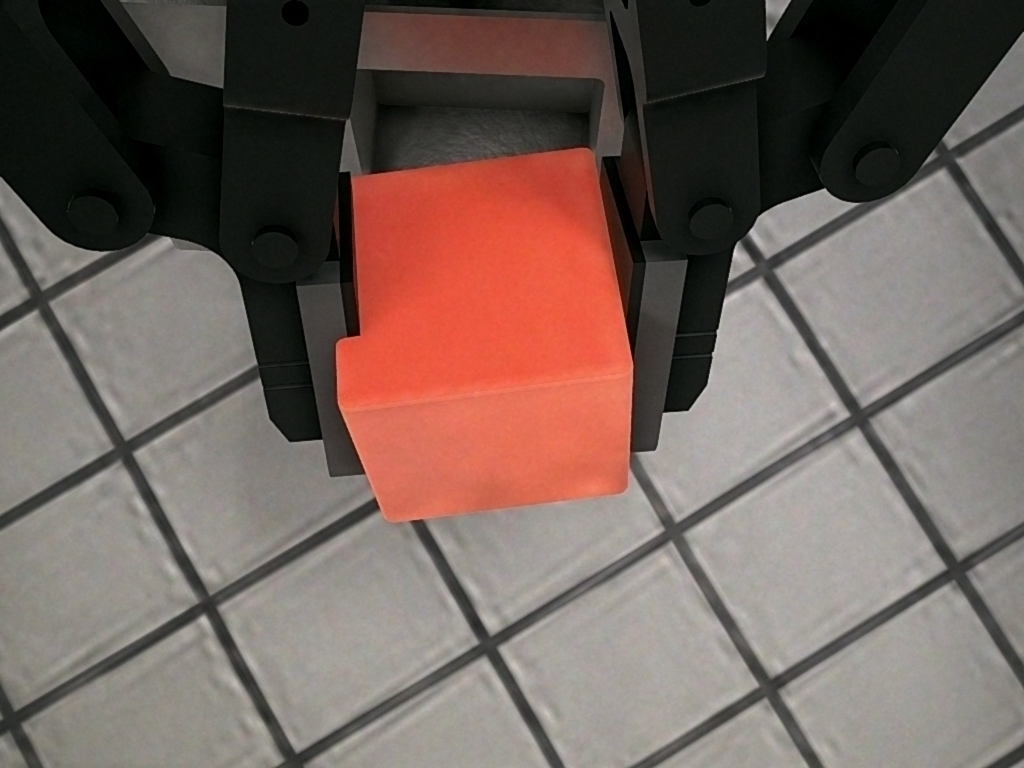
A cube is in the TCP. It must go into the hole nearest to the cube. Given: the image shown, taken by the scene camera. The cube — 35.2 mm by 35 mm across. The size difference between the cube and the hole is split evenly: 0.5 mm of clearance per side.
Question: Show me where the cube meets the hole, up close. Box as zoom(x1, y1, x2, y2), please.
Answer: zoom(180, 0, 760, 580)
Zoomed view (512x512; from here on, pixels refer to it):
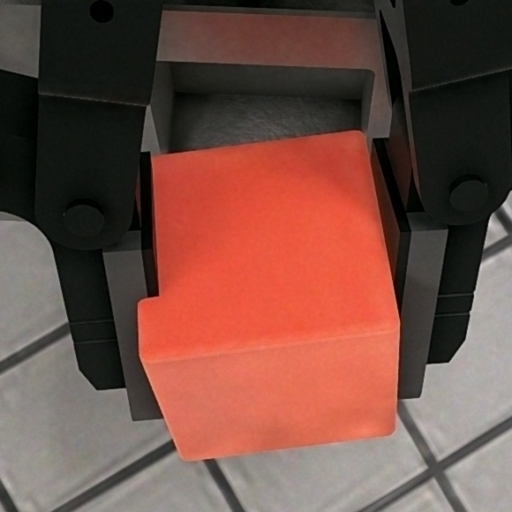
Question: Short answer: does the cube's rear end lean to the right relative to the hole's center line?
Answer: yes
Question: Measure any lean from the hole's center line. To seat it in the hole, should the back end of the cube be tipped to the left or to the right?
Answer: left
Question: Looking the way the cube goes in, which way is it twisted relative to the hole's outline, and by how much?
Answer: Counterclockwise, 4°
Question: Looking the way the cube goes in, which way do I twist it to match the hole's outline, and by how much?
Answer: Clockwise, 4°
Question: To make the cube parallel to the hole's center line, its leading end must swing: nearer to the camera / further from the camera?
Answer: nearer
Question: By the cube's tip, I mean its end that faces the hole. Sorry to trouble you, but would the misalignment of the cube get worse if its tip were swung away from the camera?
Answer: Yes
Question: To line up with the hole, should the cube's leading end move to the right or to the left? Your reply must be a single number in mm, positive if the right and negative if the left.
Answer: -1
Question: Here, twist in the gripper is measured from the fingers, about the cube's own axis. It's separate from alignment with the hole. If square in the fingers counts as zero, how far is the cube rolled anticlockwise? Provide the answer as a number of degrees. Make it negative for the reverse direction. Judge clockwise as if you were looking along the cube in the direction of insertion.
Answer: 6
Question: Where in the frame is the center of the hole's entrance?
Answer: [260, 128]
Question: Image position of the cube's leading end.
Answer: [258, 211]
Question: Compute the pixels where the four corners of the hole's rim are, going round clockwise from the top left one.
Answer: [140, 59], [375, 69], [359, 185], [165, 177]
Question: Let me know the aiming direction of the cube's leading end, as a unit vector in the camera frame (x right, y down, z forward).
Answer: [-0.11, -0.86, 0.51]
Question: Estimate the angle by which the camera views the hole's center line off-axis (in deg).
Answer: 58°
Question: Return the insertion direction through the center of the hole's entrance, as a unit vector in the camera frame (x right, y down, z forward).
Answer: [0.04, -0.93, 0.35]
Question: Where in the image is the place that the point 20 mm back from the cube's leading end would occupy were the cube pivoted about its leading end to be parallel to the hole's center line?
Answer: [251, 324]
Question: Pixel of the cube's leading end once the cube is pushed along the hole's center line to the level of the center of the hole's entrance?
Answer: [264, 127]
